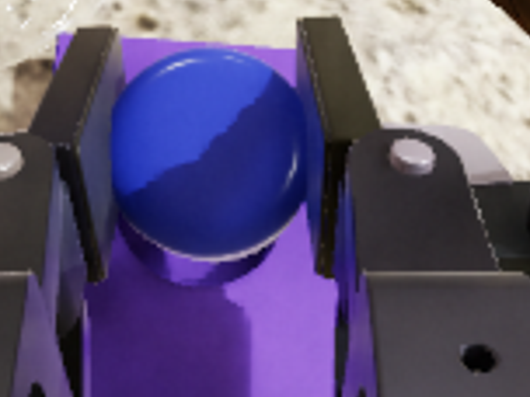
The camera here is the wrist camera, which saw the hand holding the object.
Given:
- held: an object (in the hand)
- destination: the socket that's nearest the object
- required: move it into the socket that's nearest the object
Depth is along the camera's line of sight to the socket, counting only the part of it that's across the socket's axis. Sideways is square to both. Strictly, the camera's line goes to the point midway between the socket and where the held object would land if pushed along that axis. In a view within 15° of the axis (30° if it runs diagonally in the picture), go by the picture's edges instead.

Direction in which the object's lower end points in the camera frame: [0.01, 0.30, 0.96]
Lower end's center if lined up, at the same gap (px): (216,166)
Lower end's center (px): (213,167)
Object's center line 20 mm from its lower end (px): (206,144)
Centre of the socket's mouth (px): (200,202)
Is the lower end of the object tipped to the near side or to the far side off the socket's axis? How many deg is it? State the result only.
Far side, 16.3 degrees
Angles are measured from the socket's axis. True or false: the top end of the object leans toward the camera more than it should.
True
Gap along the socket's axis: 19.1 mm
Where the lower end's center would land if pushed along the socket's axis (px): (197,203)
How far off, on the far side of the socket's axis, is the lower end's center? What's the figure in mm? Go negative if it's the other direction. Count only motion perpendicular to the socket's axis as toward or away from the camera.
-0.3
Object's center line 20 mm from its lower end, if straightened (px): (236,114)
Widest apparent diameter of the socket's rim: 172 px
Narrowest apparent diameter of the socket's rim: 159 px
